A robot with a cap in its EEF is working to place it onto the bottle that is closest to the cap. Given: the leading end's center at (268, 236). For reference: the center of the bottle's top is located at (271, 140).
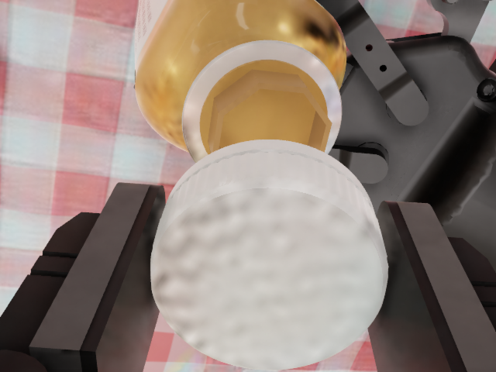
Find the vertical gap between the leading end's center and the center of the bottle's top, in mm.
44.7 mm
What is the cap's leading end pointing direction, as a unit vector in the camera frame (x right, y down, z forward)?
[0.04, -0.48, 0.88]
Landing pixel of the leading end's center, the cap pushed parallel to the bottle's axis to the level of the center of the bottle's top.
(232, 127)
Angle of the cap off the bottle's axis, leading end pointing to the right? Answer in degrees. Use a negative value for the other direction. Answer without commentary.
9.9
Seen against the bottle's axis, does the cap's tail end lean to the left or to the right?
Left
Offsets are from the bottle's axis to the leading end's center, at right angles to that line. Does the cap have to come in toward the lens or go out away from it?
out
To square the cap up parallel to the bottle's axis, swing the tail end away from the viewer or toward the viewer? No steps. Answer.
Away
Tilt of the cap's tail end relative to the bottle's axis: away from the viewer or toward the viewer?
Toward
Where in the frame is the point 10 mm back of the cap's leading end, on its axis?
(267, 273)
